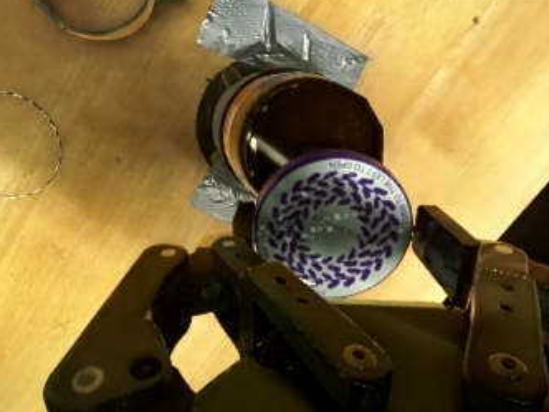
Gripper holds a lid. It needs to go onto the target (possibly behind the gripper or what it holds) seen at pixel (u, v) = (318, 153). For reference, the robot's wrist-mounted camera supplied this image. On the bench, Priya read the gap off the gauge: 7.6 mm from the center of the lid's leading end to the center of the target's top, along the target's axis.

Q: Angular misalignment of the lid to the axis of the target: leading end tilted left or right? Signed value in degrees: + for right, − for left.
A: 9
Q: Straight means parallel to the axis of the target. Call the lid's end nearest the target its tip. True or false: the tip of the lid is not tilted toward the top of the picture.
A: False
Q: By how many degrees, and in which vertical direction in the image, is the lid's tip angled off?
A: 4° up
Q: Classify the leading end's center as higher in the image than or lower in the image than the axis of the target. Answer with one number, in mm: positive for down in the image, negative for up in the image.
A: 29.8
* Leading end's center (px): (328, 223)
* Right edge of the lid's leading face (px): (407, 226)
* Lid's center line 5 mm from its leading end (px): (330, 228)
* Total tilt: 10 degrees
